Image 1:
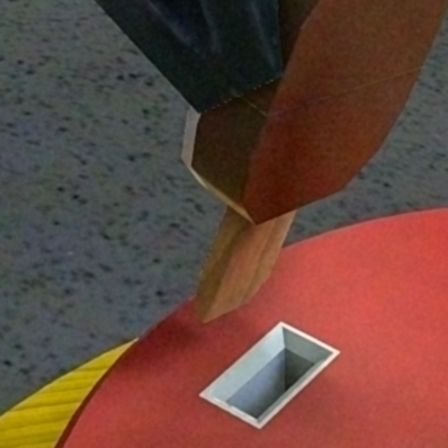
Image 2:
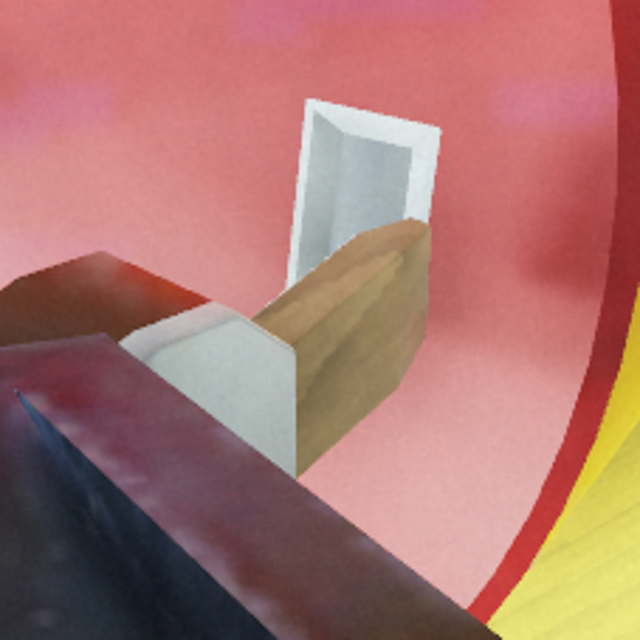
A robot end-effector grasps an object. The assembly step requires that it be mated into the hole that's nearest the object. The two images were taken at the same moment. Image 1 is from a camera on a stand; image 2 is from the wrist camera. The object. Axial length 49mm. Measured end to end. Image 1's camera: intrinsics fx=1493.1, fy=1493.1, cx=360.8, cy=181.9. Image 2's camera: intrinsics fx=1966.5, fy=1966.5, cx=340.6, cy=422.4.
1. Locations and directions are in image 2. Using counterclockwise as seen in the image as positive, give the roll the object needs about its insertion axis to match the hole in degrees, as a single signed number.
3

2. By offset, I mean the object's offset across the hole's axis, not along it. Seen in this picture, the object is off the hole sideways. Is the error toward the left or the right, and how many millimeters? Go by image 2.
Toward the right, 6.0 mm

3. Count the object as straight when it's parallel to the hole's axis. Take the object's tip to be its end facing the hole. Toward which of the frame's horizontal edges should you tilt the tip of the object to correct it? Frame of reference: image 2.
Toward the bottom edge

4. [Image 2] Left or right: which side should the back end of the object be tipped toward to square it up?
Right
